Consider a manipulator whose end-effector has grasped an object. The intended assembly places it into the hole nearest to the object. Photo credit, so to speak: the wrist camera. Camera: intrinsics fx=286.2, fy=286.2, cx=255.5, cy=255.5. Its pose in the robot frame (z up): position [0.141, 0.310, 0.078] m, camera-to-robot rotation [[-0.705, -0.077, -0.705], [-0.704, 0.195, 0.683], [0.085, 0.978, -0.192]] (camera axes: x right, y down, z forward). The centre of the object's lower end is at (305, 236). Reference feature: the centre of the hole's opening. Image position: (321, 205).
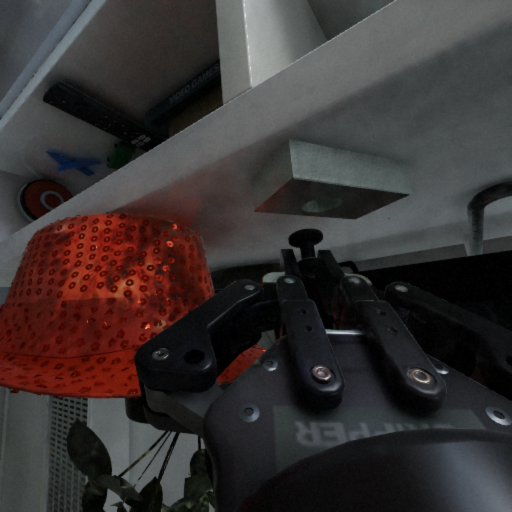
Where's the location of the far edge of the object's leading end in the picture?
(306, 243)

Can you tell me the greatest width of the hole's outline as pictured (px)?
41 px

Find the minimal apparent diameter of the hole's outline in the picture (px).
13 px

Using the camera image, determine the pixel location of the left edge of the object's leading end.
(288, 239)

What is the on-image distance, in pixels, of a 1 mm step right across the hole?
1.7

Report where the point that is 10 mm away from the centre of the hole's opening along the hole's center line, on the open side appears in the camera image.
(324, 221)

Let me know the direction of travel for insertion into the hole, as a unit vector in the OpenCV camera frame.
[-0.08, -0.98, 0.19]

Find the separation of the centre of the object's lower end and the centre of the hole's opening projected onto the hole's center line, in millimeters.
17.6 mm

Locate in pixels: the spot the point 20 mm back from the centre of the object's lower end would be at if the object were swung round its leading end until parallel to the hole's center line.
(309, 270)

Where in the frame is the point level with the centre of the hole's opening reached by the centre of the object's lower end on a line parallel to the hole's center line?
(301, 207)

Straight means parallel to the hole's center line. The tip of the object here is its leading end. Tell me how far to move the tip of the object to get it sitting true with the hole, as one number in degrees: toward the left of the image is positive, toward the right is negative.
-2.4°

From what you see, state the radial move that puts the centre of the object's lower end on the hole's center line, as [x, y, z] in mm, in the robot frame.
[-7.9, -8.9, 0.0]

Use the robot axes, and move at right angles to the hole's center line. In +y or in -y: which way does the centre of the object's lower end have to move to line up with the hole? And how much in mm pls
-y, 8.9 mm

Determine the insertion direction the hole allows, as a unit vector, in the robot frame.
[0.00, 0.00, -1.00]

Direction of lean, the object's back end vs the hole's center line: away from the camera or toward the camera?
toward

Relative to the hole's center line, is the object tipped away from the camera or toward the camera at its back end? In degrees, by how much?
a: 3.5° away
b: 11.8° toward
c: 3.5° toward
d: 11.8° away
b

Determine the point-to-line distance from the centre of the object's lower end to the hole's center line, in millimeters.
11.9 mm
